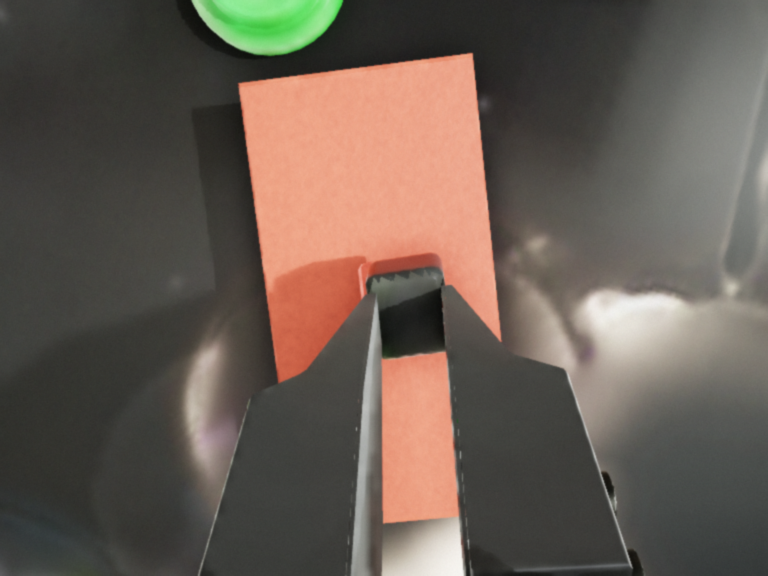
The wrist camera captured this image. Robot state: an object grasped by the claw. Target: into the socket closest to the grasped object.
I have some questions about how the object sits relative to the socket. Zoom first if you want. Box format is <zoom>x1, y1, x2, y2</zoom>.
<zoom>310, 170, 530, 390</zoom>
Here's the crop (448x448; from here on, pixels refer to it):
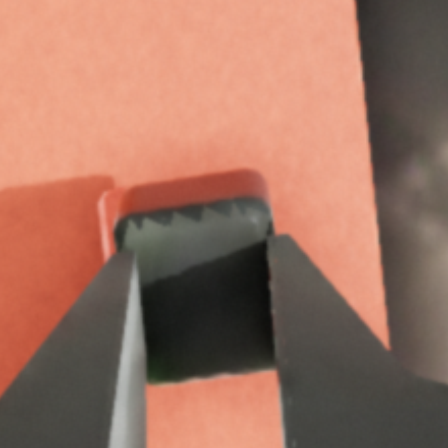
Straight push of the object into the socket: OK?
Not yet. Swing the object's rear end 12° up in the image, pivoting on its leading end. Turn it 3° clockwise, as seen from its rear end. Move the object 2.3 mm left and 3.2 mm down in the image. Then slide it straight in.
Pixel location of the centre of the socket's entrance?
(181, 266)
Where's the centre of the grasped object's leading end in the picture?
(203, 252)
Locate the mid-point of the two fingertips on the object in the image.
(201, 245)
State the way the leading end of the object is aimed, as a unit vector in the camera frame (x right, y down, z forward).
[0.04, -0.31, 0.95]
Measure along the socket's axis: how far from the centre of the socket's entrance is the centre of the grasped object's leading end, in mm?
Can't tell exactly from nearly end-on: about 11 to 26 mm. A look from the side would settle it.
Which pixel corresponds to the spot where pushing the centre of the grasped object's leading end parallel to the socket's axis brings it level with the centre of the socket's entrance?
(205, 232)
